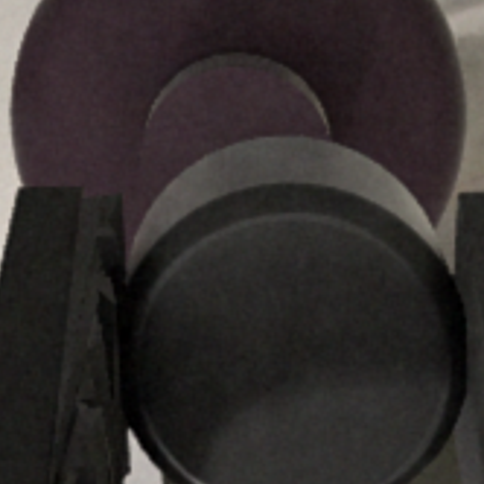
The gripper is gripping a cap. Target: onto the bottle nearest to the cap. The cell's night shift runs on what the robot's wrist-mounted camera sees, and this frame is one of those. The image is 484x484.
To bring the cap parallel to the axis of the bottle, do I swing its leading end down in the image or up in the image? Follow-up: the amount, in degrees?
0°
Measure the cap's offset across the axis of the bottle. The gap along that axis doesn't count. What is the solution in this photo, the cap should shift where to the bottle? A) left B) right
A
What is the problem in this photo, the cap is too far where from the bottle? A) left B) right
B
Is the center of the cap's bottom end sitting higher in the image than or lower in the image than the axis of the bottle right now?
lower
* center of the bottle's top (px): (236, 162)
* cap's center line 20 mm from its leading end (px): (290, 354)
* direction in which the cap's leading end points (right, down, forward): [0.04, -0.16, 0.99]
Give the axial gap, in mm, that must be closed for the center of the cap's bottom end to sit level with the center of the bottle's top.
Can't tell exactly from nearly end-on: probably 28 to 52 mm. A look from the side would settle it.
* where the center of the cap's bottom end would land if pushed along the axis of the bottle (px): (277, 187)
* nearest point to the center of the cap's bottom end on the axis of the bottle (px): (233, 258)
